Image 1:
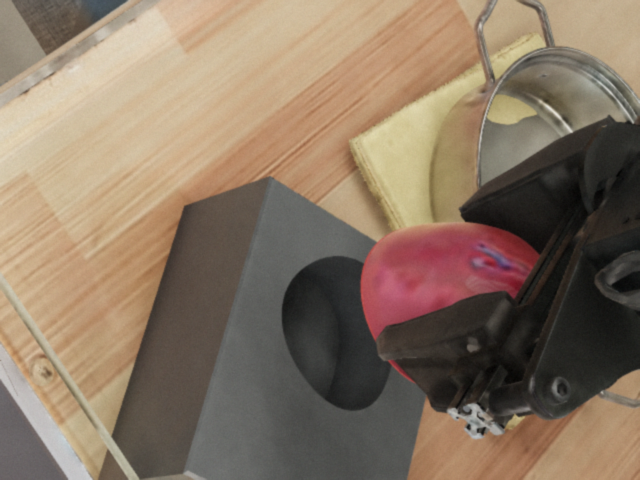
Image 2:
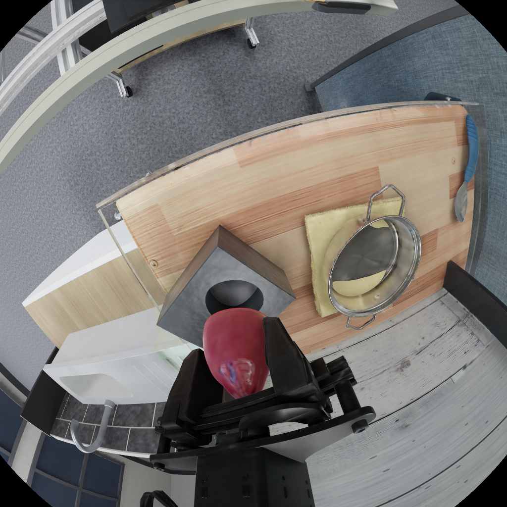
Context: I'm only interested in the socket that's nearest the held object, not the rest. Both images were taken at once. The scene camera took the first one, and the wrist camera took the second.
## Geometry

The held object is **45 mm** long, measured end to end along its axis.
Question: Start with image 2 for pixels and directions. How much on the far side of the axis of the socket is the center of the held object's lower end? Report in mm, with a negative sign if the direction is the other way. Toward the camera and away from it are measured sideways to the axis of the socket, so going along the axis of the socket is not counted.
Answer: -2
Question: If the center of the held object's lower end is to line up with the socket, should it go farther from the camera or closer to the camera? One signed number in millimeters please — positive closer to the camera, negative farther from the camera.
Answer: -2
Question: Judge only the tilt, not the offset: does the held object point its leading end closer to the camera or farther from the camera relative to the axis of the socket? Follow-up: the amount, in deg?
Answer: closer, 1°
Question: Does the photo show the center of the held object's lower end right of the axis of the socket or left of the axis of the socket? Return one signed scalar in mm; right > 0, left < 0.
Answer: 1
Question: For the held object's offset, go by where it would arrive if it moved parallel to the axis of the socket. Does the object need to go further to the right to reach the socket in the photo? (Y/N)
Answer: N
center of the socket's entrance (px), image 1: (343, 331)
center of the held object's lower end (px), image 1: (420, 305)
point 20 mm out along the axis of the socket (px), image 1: (391, 321)
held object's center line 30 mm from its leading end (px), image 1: (503, 290)
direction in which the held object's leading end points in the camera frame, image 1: [-0.64, 0.16, 0.75]
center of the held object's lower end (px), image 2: (237, 333)
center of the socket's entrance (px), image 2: (234, 304)
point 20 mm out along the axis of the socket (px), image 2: (235, 323)
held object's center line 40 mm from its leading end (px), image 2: (242, 390)
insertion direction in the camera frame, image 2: [-0.11, -0.43, 0.89]
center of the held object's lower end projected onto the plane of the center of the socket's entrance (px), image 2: (235, 302)
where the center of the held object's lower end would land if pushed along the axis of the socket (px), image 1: (342, 323)
